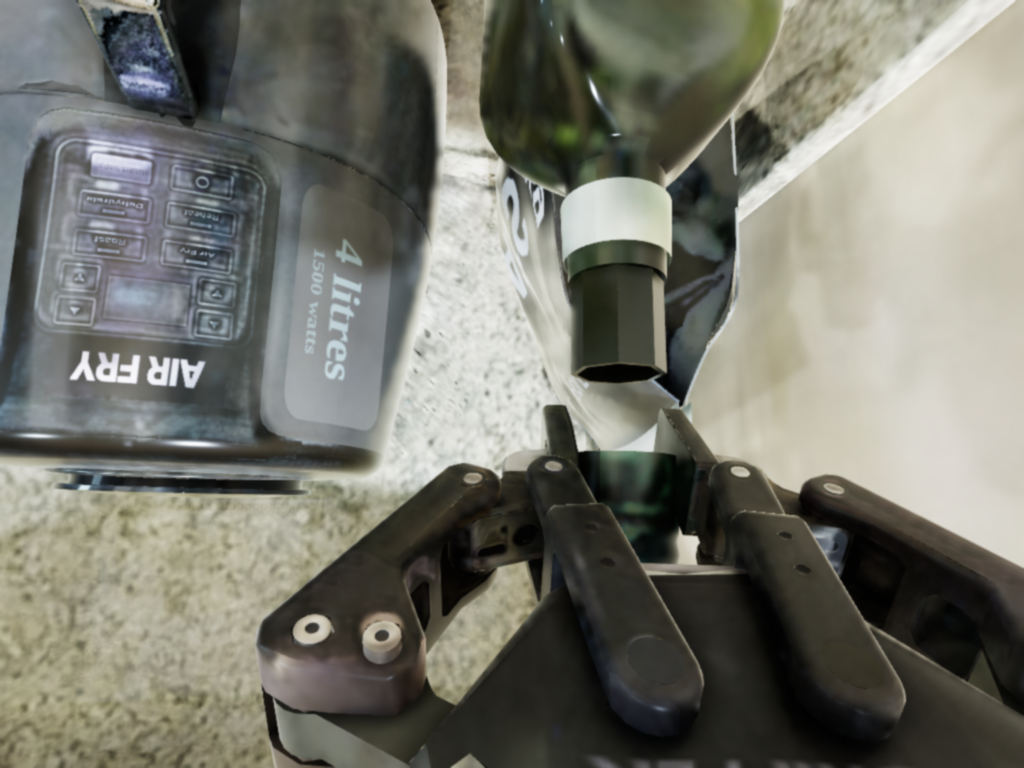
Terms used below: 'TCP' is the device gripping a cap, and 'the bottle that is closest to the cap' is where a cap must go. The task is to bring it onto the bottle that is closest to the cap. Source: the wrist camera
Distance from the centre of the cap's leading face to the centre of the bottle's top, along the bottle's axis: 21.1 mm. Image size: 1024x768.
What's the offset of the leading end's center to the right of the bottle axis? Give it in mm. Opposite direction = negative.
0.2
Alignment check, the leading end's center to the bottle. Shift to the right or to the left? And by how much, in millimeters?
0.2 mm left
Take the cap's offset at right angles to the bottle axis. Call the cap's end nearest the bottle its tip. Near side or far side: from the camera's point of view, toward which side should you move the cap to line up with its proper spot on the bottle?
Near side
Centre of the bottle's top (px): [618, 374]
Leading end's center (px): [619, 455]
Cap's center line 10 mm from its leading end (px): [620, 491]
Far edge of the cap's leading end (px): [620, 459]
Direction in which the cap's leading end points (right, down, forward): [0.03, -0.98, 0.21]
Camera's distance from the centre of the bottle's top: 14.9 cm
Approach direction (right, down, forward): [0.03, -0.98, 0.22]
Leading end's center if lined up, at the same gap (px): [619, 451]
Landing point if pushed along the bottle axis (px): [618, 382]
